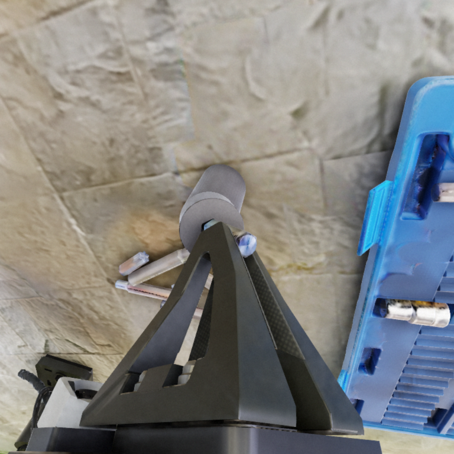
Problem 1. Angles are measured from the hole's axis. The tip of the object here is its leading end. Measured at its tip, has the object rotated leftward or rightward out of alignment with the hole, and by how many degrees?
Leftward, 23°

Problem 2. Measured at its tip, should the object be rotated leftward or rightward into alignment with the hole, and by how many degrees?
Rightward, 23°

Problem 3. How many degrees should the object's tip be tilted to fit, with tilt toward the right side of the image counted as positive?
23°

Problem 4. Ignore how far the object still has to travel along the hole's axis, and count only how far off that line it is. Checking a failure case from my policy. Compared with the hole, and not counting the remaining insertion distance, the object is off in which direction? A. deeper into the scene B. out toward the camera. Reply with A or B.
B

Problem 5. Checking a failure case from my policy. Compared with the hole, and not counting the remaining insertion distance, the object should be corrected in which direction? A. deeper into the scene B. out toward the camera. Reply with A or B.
A

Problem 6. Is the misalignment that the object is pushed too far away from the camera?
No
